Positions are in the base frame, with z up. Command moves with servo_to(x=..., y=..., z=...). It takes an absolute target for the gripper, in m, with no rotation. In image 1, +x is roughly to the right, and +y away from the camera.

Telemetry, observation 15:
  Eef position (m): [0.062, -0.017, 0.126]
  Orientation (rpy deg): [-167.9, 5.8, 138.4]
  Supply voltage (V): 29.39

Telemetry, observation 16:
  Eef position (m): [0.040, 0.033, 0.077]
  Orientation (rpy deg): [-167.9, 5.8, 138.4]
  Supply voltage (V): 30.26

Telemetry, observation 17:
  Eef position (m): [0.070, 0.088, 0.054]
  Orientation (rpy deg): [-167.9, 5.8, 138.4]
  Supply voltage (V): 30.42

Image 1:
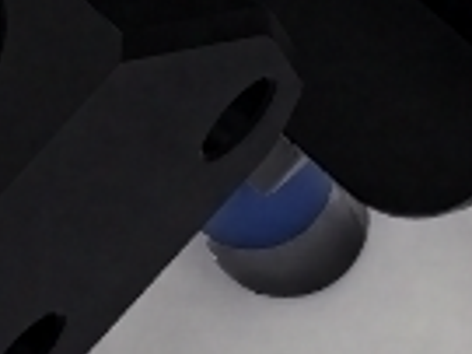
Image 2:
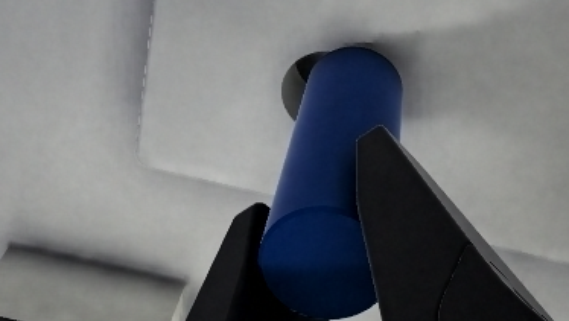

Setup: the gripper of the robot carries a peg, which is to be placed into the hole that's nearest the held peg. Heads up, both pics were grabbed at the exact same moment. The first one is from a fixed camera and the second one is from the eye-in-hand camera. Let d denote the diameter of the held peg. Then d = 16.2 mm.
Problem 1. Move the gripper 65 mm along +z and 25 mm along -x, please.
servo_to(x=0.045, y=0.088, z=0.119)
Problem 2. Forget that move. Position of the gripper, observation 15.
[0.062, -0.017, 0.126]
